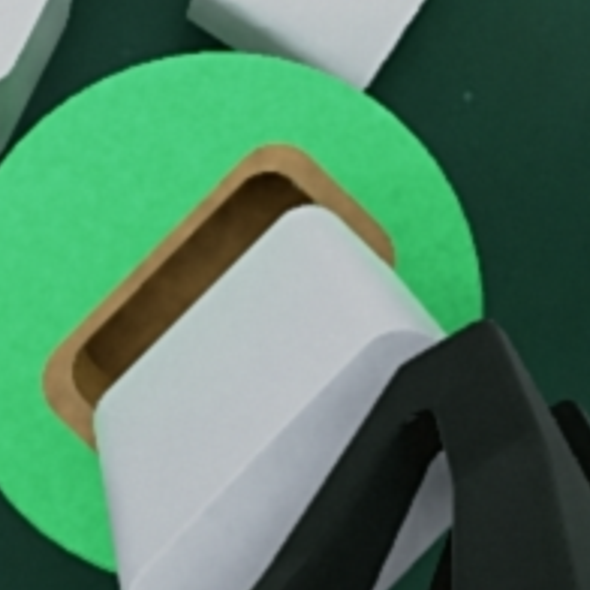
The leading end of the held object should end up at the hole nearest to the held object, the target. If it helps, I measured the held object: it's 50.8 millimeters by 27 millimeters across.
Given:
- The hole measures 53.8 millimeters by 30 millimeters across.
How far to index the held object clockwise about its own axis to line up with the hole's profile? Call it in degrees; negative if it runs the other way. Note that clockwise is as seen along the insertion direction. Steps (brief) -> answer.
Across its leading end, its midline runs from (137, 472) to (364, 243)
Matched to the hole, that would run from (137, 472) to (365, 243)
So it's rolled about 0°
Answer: 0
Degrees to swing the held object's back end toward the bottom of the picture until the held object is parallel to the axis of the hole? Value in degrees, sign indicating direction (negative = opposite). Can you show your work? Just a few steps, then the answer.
Leading end at (252, 357)
30 mm back along its center line: (291, 443)
If it were straight, that would be at (266, 399)
The difference has a component of 46.6 px toward the bottom of the picture
At about 7.3 px/mm, that's 46.6 / 7.3 = 6.4 mm
Its back end leans asin(6.4 / 30) = 12° that way, so its leading end points toward the top of the picture
Answer: -12
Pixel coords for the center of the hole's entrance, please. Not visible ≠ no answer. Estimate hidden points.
(222, 319)
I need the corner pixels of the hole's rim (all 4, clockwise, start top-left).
(268, 155), (383, 268), (175, 486), (54, 372)
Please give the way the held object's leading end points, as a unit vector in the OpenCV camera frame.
[-0.27, -0.18, 0.94]
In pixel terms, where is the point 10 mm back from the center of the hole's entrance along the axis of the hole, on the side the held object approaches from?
(225, 329)
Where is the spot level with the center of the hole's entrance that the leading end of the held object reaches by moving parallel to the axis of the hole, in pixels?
(241, 324)
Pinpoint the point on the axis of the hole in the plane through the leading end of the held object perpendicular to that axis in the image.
(230, 351)
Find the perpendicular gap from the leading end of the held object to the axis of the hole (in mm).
3.5 mm
